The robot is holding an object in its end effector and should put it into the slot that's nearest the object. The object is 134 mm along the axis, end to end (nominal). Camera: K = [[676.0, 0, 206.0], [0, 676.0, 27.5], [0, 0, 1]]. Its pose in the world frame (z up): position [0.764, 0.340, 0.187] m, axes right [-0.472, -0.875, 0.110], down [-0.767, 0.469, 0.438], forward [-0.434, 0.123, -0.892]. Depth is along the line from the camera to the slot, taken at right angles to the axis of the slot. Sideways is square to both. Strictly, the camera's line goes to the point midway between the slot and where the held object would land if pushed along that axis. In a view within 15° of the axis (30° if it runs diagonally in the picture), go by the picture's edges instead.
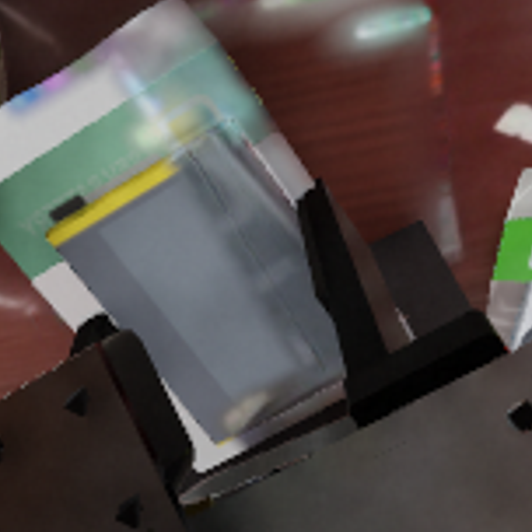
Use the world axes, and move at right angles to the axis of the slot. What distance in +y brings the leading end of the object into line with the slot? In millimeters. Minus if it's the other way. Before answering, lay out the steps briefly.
Move right ≈ -8.9 mm, along [0.00, -0.91, -0.41]
Move away from the camera ≈ 0.2 mm, along [0.00, 0.41, -0.91]
y: -8.9 × -0.91 + 0.2 × 0.41 = 8.2 mm
Final answer: 8.2
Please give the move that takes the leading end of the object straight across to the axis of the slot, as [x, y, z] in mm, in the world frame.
[0.0, 8.2, 3.4]
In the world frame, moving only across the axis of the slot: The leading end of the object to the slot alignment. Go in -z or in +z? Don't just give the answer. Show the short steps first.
Move right ≈ -8.9 mm, along [0.00, -0.91, -0.41]
Move away from the camera ≈ 0.2 mm, along [0.00, 0.41, -0.91]
z: -8.9 × -0.41 + 0.2 × -0.91 = 3.5 mm
Final answer: +z
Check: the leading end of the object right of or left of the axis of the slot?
Right
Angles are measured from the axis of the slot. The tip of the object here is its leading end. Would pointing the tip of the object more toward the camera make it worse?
Yes
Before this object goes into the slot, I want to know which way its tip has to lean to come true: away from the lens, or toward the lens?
Away from the lens
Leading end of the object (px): (312, 416)
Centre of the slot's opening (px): (299, 448)
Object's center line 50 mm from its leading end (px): (220, 299)
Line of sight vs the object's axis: 51°
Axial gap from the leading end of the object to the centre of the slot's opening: 6.3 mm
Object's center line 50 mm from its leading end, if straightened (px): (239, 322)
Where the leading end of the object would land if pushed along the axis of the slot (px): (320, 426)
